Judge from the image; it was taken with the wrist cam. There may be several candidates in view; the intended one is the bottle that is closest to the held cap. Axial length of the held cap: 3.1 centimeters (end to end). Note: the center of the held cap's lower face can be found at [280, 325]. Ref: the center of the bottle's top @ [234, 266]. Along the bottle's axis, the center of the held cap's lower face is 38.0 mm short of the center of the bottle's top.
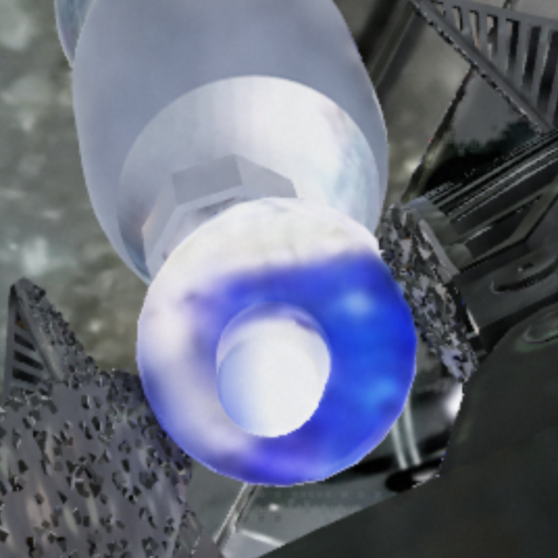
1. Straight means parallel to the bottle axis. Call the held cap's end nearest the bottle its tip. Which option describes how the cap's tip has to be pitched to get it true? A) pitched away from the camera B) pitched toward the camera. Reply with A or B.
B
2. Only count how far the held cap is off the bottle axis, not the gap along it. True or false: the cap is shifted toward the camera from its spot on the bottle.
True
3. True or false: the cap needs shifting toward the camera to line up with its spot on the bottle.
False
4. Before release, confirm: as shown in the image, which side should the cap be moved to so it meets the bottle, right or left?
Left
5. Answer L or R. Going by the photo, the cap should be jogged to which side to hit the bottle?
L
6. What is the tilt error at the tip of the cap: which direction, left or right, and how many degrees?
Right, 5°
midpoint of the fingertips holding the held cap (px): [272, 318]
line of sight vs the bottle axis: 25°
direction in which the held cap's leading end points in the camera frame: [0.06, -0.11, 0.99]
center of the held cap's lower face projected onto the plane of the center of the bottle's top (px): [245, 200]
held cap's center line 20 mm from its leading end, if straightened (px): [305, 413]
